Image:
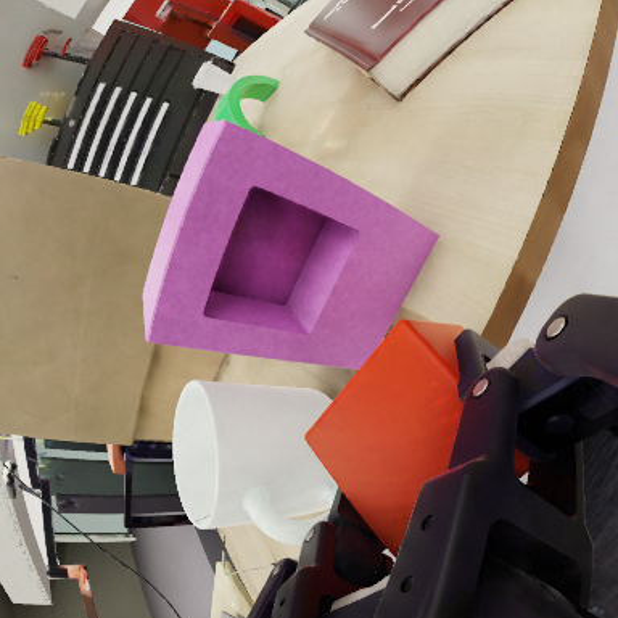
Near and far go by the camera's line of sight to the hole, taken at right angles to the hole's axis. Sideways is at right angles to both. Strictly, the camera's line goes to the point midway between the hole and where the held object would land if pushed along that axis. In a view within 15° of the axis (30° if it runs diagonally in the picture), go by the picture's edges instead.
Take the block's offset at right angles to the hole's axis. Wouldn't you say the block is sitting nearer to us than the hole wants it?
No
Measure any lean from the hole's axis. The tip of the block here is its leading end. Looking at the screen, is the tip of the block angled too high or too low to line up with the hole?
Too high
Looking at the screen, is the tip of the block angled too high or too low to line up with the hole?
Too high
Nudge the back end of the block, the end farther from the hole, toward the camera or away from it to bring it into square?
Toward the camera
